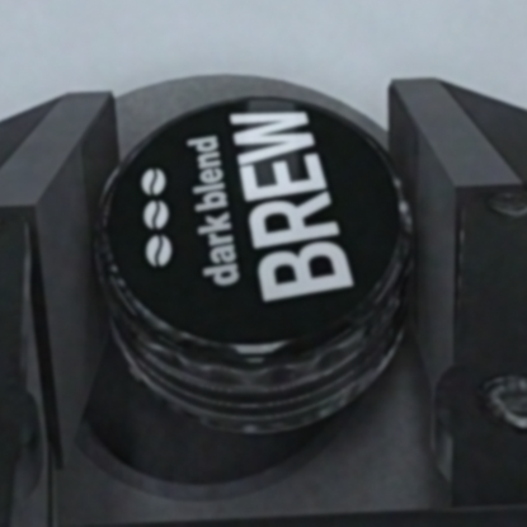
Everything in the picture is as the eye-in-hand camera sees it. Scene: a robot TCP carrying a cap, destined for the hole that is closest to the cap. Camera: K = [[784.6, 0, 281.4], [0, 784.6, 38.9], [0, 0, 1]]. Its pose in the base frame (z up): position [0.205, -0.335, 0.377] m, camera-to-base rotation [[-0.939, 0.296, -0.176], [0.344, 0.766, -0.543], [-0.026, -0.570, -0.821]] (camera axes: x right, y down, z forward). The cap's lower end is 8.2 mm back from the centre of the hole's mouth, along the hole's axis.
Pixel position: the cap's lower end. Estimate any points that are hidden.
x=260, y=286
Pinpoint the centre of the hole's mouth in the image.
x=209, y=302
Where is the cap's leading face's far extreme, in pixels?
x=226, y=175
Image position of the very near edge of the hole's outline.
x=250, y=476
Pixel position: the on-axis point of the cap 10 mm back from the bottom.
x=256, y=243
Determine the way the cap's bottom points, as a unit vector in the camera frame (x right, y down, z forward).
[0.03, 0.74, 0.67]
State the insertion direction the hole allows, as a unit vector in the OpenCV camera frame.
[0.03, 0.57, 0.82]
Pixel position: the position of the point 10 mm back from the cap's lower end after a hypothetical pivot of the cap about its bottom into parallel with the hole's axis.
x=255, y=260
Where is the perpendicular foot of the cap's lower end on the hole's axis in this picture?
x=203, y=284
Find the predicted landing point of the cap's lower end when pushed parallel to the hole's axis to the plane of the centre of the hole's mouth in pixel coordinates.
x=262, y=304
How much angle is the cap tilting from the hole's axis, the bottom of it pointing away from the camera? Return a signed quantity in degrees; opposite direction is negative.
-12
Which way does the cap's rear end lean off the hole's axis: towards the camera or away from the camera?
away
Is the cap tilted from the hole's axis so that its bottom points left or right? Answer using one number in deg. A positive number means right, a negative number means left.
-4
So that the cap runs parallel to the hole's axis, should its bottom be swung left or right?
right
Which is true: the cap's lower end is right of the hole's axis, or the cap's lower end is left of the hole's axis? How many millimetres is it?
7.1 mm right
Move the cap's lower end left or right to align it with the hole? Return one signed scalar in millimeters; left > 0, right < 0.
7.1
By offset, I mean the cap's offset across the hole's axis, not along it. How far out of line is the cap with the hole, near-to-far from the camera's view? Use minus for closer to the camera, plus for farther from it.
-2.3 mm
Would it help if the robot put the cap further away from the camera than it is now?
Yes
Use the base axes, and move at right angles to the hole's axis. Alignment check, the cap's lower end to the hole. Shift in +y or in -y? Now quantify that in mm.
2.8 mm -y
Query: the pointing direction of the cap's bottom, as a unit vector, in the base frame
[0.08, 0.21, -0.97]
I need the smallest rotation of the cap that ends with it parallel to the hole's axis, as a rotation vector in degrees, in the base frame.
[-12, 4, 0]
